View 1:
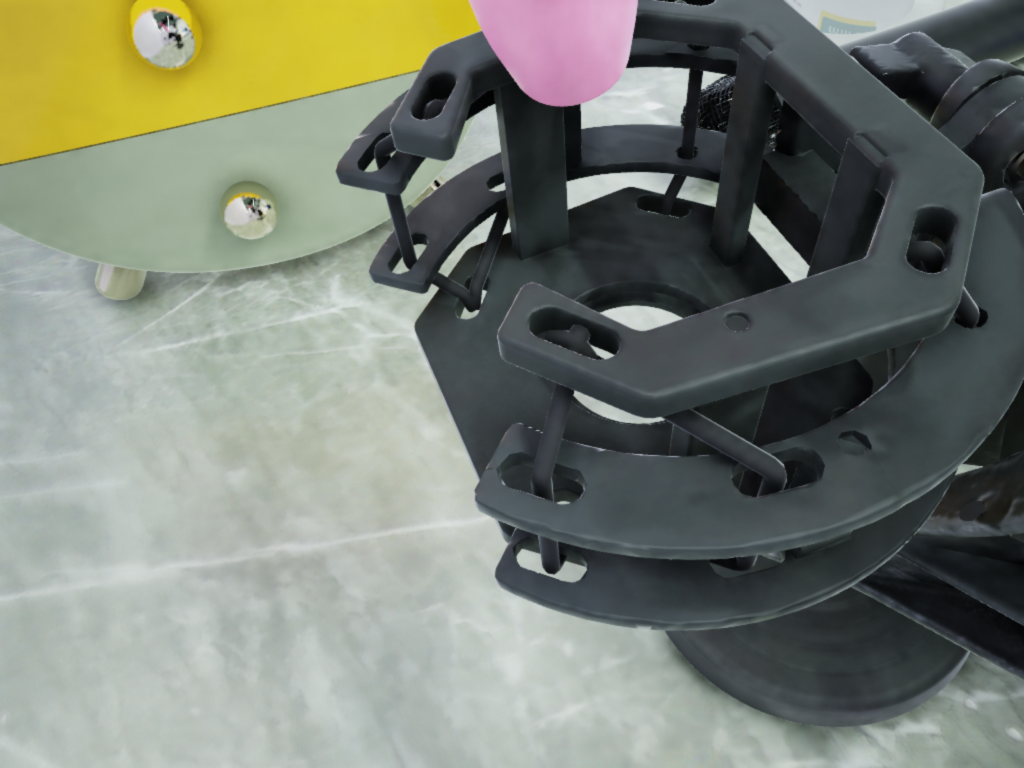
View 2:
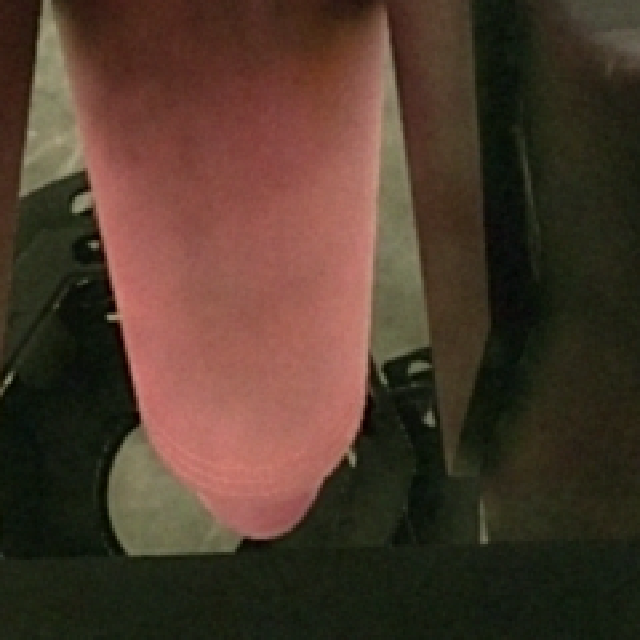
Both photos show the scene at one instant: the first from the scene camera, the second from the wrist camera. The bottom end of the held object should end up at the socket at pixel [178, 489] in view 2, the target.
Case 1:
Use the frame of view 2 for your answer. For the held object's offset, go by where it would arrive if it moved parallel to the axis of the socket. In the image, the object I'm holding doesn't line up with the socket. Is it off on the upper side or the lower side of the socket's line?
lower
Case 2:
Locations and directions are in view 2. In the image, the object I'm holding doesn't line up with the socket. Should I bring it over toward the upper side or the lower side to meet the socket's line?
upper
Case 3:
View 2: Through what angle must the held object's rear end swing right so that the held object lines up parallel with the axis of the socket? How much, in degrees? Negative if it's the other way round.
1
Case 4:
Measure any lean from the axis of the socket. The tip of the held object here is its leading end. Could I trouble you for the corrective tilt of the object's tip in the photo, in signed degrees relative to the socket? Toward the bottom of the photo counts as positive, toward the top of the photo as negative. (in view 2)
-13°
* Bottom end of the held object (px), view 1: (571, 64)
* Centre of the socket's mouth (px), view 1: (639, 347)
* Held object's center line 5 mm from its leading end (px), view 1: (565, 37)
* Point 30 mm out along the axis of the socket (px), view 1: (642, 222)
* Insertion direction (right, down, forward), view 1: [0.11, 0.58, 0.81]
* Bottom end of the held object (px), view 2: (260, 482)
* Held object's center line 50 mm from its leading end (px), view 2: (249, 338)
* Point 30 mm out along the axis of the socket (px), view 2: (168, 465)
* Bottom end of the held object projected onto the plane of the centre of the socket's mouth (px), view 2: (263, 518)
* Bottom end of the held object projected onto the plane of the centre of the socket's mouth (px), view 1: (584, 293)
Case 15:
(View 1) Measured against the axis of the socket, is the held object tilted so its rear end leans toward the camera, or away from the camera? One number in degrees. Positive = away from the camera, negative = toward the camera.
-11
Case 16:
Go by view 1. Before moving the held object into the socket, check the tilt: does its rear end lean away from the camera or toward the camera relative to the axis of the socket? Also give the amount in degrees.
Toward, 11°
